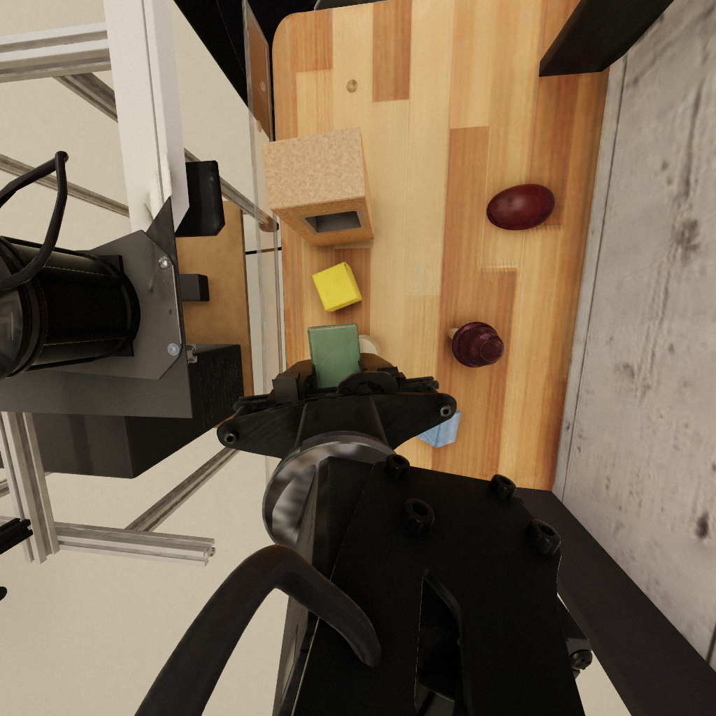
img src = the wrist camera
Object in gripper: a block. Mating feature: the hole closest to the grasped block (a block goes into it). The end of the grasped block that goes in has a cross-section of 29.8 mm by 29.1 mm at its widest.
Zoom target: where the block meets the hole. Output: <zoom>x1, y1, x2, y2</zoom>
<zoom>140, 120, 470, 450</zoom>
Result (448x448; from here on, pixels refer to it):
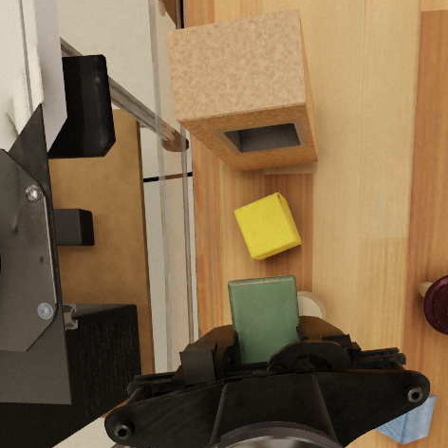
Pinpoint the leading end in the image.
(262, 277)
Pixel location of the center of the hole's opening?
(264, 139)
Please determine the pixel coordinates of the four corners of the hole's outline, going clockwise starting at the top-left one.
(222, 132), (293, 122), (300, 145), (241, 152)
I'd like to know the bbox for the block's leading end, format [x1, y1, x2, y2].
[226, 274, 295, 281]
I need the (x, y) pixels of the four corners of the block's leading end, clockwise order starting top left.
(226, 281), (234, 279), (293, 274), (295, 274)
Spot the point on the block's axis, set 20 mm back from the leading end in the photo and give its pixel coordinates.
(267, 319)
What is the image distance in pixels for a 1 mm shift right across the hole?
2.0
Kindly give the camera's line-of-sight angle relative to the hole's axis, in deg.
72
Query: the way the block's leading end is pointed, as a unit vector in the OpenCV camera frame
[-0.09, -0.99, -0.14]
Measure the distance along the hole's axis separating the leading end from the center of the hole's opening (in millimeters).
66.5
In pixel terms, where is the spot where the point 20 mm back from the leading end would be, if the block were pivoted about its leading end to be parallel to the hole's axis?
(266, 319)
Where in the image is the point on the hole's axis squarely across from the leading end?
(277, 275)
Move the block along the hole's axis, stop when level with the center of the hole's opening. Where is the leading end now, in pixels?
(248, 126)
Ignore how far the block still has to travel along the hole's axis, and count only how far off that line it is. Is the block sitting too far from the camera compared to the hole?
No
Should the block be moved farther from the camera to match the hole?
Yes
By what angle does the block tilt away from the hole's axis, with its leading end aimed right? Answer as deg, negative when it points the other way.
0
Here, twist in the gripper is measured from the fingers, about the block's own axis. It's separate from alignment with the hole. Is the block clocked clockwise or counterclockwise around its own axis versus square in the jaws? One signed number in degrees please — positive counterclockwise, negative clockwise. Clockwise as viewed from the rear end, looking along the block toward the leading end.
+2
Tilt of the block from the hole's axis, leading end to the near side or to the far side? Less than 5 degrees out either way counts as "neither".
neither
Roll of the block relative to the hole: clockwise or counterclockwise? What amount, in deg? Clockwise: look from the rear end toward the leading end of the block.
9 degrees clockwise
